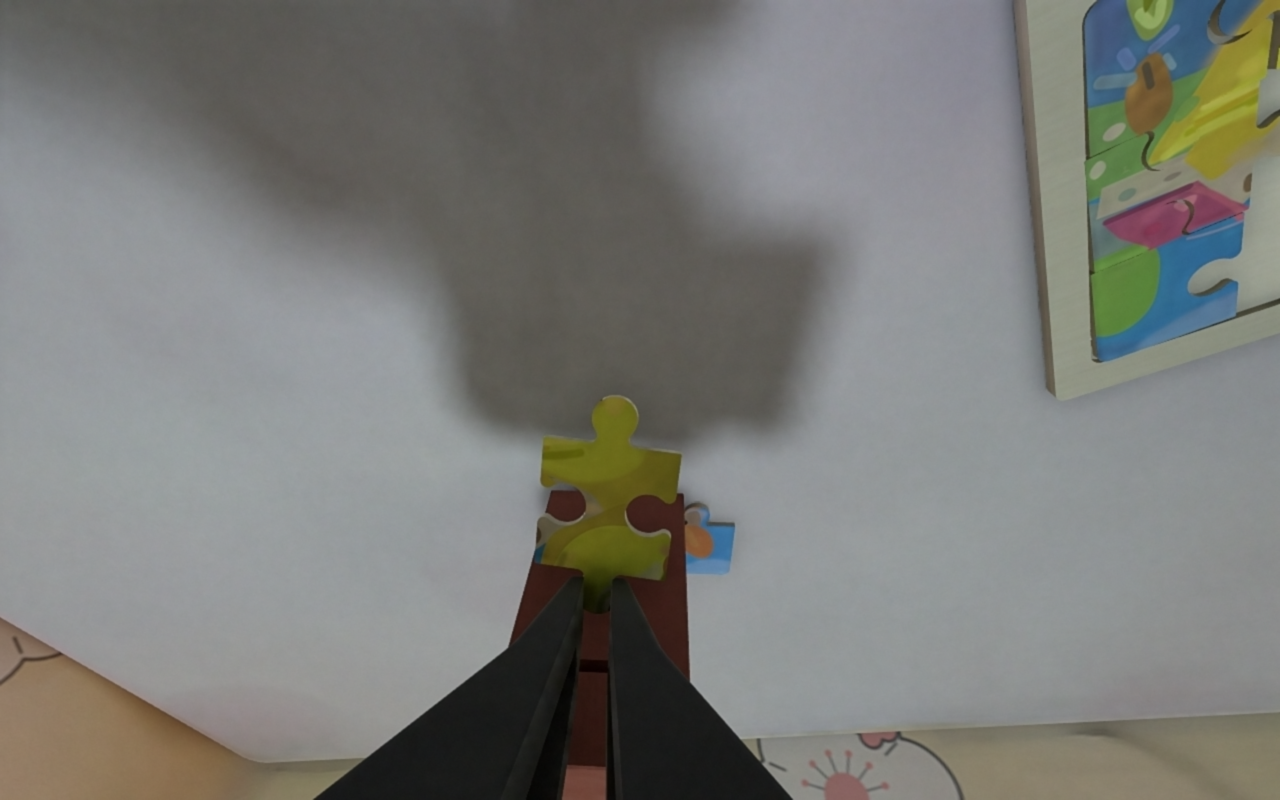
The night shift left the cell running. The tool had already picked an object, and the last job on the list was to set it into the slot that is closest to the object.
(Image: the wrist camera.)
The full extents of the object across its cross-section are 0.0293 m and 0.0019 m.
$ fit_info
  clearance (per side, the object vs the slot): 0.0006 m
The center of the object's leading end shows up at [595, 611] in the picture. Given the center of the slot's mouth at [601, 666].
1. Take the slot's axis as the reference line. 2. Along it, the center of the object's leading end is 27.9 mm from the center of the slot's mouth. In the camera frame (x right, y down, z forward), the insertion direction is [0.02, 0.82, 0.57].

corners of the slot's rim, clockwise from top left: [545, 657], [659, 662], [659, 675], [542, 670]
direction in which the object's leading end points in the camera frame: [-0.11, 0.98, 0.19]
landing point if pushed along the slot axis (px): [603, 672]
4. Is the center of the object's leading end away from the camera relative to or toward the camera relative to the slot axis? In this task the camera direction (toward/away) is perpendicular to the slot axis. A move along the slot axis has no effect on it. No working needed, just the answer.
toward
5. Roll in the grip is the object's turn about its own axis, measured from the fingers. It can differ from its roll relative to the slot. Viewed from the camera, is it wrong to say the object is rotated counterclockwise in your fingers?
Yes
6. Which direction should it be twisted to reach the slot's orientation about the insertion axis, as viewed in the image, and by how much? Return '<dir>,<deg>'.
counterclockwise,3
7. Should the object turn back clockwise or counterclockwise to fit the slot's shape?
counterclockwise
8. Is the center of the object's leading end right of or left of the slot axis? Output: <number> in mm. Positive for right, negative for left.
0
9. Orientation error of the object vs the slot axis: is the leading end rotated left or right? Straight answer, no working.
left
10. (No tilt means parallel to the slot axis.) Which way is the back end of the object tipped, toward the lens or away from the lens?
Away from the lens
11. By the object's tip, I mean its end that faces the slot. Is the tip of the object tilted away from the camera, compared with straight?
No
